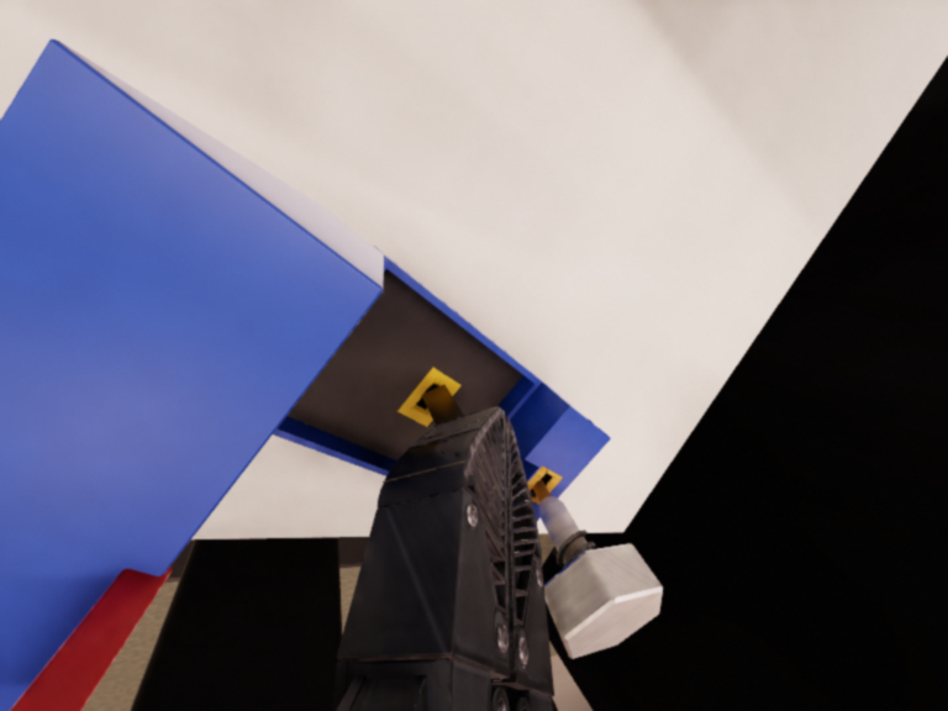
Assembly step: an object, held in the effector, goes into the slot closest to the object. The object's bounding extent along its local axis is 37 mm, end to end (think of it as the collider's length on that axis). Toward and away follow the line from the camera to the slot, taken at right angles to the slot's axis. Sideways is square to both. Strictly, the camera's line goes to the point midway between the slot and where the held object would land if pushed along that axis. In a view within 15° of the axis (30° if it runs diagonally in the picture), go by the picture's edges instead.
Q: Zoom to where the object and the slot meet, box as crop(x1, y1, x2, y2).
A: crop(380, 330, 510, 460)
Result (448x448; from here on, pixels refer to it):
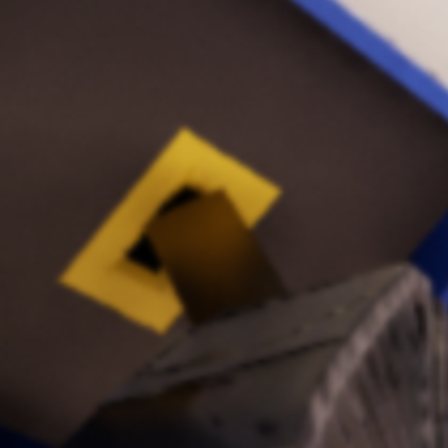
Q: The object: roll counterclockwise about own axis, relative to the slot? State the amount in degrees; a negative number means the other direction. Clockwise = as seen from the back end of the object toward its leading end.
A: -31
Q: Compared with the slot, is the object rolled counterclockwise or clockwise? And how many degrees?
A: 31° clockwise
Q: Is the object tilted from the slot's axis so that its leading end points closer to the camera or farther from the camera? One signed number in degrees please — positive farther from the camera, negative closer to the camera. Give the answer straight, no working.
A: -1
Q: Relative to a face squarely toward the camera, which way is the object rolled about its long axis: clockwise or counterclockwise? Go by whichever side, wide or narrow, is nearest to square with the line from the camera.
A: clockwise
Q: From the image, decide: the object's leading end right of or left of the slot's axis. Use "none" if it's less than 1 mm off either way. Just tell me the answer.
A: right
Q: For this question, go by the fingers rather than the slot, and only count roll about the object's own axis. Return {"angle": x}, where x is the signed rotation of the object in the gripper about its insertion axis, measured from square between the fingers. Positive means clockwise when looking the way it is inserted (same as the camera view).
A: {"angle": 14}
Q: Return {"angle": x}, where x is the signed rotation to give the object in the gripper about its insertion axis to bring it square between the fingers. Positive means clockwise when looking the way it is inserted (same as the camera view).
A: {"angle": -14}
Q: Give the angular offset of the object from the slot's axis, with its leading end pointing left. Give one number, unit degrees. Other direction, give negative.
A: 0
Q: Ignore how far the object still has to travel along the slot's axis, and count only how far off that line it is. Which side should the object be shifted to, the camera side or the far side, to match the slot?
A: The far side, 1.9 mm.
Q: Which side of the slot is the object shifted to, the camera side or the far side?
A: The camera side, 1.9 mm.
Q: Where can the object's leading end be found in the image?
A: [188, 217]
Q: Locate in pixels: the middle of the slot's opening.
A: [172, 235]
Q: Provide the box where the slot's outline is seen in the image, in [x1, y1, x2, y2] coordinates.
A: [115, 180, 228, 288]
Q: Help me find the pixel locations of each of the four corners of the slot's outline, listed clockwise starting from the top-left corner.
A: [185, 180], [228, 206], [160, 288], [115, 265]
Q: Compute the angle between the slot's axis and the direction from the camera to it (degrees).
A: 35
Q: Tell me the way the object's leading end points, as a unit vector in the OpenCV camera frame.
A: [-0.38, -0.41, 0.83]
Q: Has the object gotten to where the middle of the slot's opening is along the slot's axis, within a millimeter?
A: yes
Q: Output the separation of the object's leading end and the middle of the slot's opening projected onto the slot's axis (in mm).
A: 0.7
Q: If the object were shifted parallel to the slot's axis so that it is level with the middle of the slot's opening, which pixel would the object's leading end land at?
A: [186, 214]
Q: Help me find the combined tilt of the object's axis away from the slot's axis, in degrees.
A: 1
